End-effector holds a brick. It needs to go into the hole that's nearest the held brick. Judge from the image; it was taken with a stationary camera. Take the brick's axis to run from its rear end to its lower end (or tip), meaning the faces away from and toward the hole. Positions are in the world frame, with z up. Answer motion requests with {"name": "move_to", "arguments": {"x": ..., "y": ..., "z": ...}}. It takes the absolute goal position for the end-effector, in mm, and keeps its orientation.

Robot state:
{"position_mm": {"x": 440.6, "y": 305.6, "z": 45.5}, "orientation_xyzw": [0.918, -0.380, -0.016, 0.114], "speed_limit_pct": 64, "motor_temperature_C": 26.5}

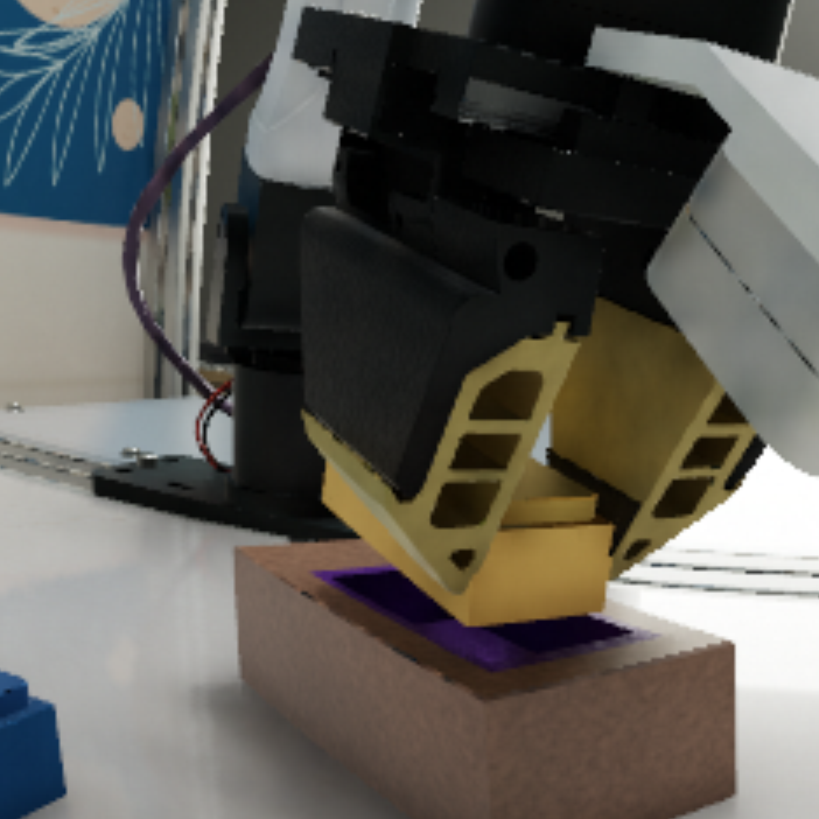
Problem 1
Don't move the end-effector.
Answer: {"name": "move_to", "arguments": {"x": 440.6, "y": 305.6, "z": 45.5}}
